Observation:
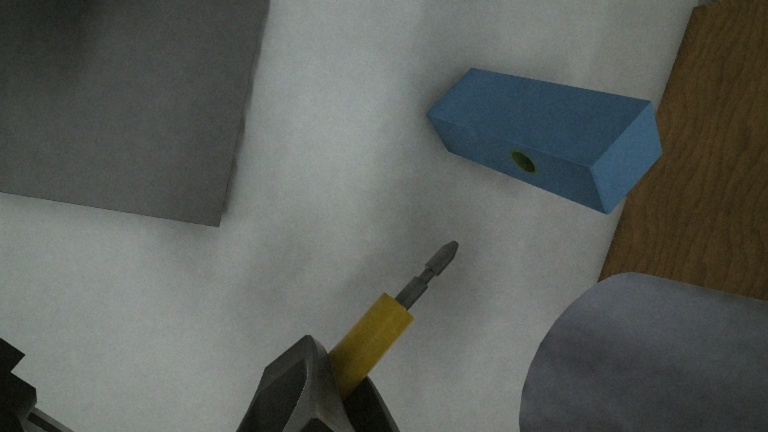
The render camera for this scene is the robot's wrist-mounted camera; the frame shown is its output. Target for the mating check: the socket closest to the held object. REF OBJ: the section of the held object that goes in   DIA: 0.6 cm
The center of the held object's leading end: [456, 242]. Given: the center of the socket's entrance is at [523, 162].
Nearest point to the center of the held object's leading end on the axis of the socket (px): [452, 237]
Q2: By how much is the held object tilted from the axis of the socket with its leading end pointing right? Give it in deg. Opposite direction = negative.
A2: -1.1
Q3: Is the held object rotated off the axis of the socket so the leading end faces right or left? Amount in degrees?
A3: Left, 1.1°
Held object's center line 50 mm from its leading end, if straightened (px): [355, 351]
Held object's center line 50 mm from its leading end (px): [357, 353]
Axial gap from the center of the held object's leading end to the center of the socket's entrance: 37.3 mm
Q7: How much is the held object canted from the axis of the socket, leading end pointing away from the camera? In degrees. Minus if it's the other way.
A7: +2.9
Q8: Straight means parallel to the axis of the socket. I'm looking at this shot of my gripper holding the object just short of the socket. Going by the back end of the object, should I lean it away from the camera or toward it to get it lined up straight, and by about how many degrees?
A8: Away from the camera, 2.9°
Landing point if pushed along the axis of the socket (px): [526, 167]
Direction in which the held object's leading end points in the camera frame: [0.67, -0.71, 0.21]
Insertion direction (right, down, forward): [0.69, -0.71, 0.15]
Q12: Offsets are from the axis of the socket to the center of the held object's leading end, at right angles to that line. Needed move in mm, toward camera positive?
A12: 1.9 mm
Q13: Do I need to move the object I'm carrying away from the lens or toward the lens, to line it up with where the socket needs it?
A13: I need to move it toward the lens.
